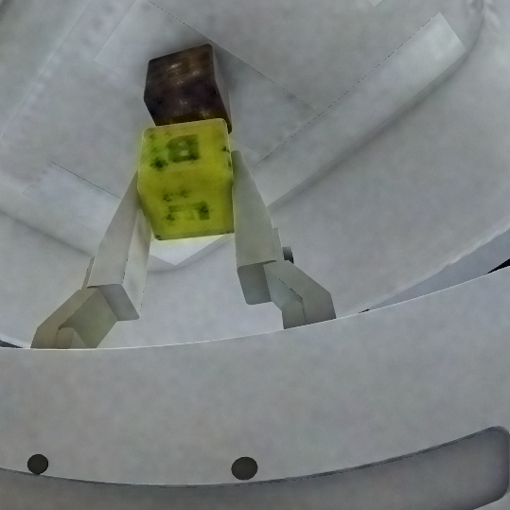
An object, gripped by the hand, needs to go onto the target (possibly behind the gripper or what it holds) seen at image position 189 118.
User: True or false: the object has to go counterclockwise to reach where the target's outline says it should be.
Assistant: True.

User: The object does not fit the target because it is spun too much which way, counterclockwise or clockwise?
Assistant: clockwise

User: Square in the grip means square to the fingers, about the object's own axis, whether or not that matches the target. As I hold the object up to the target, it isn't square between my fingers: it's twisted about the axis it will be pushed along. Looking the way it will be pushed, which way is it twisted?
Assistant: Clockwise

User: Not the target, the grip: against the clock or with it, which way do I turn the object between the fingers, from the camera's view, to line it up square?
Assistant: against

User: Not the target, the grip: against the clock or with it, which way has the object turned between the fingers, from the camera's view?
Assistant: with
